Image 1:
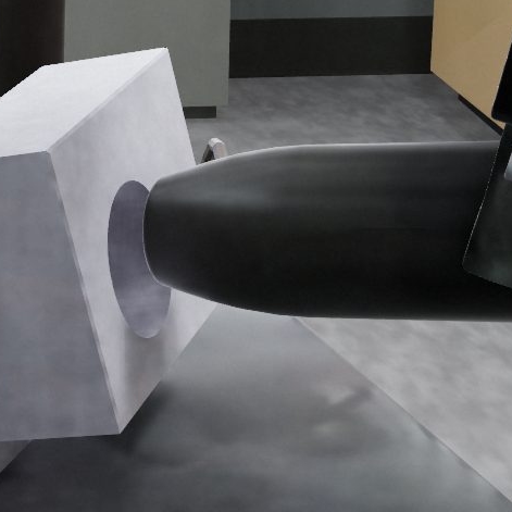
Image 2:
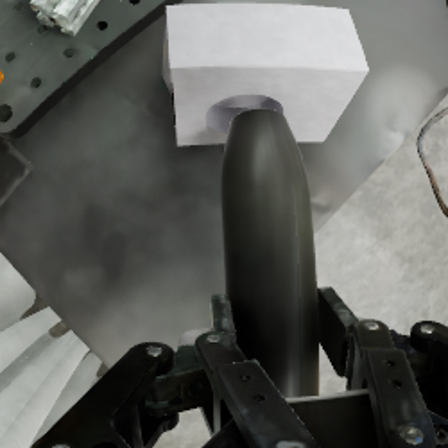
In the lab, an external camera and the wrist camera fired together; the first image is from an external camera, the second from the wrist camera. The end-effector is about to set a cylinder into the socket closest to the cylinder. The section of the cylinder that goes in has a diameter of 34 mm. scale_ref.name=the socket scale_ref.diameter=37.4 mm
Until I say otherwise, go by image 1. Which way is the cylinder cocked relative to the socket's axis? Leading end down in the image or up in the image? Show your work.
Leading end at (159,230)
50 mm back along its center line: (365,232)
If it were straight, that would be at (362,208)
The difference has a component of 23.7 px down in the image
At about 4.43 px/mm, that's 23.7 / 4.43 = 5.3 mm
Its tail end leans asin(5.3 / 50) = 6° that way, so its leading end points up in the image
Answer: up

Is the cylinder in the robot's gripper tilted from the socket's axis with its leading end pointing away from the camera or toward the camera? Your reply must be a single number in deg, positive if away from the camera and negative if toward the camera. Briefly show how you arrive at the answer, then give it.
Leading end at (159,230)
50 mm back along its center line: (365,232)
If it were straight, that would be at (362,208)
The difference has a component of 1.5 px away from the camera
At about 1.27 px/mm, that's 1.5 / 1.27 = 1.2 mm
Its tail end leans asin(1.2 / 50) = 1° that way, so its leading end points toward the camera
Answer: -1

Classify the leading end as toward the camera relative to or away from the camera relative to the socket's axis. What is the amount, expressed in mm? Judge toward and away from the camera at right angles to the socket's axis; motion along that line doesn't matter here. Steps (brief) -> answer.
Image 1: leading end at (159,230), socket at (140,259)
Image 2: leading end at (257,118), socket at (244,116)
Let g be the gap along the axis, d the offset away from image 1's camera, and s the offset downward in image 1
s ≈ -6.1 mm
In image 1 it looks 5.0 mm out along the axis: 0.92 g + 0.4 d = 5.0
In image 2 it looks 5.8 mm across the axis (right is positive): 0.87 d - 0.5 s = 5.8
Solving: g = 4.1 mm, d = 3.2 mm
Answer: 3.2 mm away

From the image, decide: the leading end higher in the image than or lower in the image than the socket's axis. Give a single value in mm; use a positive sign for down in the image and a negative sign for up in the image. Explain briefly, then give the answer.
Leading end at (159,230), socket at (140,259)
Gap along the axis ≈ 4.1 mm
Pushed straight in, it lands at (143,232)
Its miss has a component of 25.9 px up in the image
Scale that way ≈ 4.23 px/mm
Offset = 25.9 / 4.23 = 6.1 mm
Answer: -6.1
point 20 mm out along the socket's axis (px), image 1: (219,250)
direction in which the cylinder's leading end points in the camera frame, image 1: [-0.92, 0.00, 0.38]
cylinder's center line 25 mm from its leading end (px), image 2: (262,170)
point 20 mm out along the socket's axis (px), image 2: (249,154)
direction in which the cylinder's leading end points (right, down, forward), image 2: [-0.04, -1.00, 0.05]
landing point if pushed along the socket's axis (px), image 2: (256,110)

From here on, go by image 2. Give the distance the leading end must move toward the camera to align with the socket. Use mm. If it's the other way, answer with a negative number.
-3.7

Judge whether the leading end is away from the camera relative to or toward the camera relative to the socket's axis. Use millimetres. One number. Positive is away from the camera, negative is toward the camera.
-3.7

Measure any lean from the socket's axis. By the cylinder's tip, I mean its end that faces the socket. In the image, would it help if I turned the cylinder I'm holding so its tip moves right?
No

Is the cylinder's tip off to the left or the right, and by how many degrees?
The right, 2°
